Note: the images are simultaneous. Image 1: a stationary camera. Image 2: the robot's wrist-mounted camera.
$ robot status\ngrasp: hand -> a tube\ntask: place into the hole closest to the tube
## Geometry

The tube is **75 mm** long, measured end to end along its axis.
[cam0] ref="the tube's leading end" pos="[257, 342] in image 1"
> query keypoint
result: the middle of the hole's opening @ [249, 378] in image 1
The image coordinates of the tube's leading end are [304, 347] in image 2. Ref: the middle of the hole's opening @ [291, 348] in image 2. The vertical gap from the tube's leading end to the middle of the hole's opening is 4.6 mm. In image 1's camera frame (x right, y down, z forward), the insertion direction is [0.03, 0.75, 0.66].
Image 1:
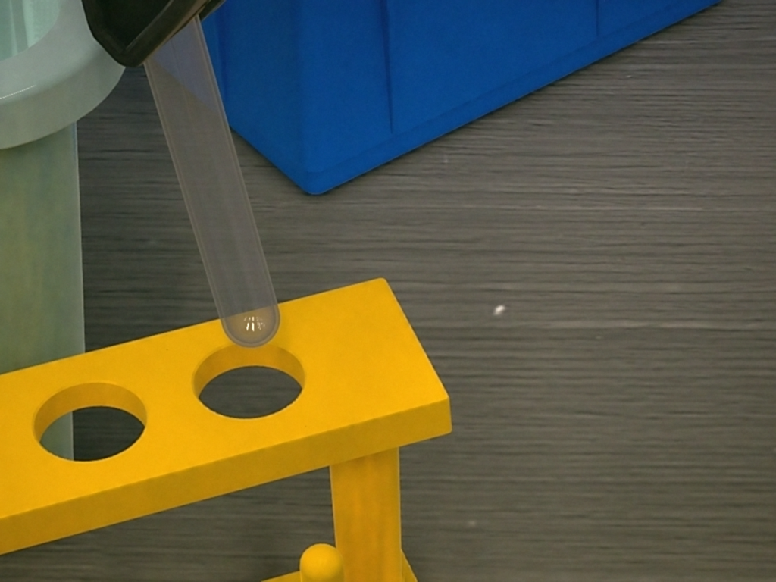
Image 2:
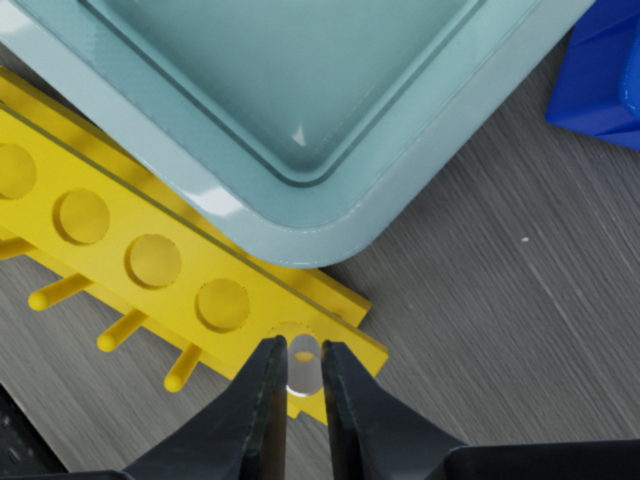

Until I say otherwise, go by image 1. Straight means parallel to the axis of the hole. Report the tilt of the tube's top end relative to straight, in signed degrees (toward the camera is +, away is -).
-9°

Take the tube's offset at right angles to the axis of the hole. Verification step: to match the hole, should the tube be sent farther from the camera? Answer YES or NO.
NO

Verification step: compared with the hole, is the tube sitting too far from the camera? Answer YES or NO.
YES

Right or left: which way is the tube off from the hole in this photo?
It's off to the right.

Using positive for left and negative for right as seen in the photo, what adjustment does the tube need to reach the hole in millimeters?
+2 mm

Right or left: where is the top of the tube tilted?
left

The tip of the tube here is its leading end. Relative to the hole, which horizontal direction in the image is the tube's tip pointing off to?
Right
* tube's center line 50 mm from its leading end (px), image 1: [194, 123]
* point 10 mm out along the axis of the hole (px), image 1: [245, 340]
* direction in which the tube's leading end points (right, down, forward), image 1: [0.21, 0.82, 0.53]
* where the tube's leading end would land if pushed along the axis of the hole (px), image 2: [304, 344]
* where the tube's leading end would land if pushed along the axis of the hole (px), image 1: [259, 359]
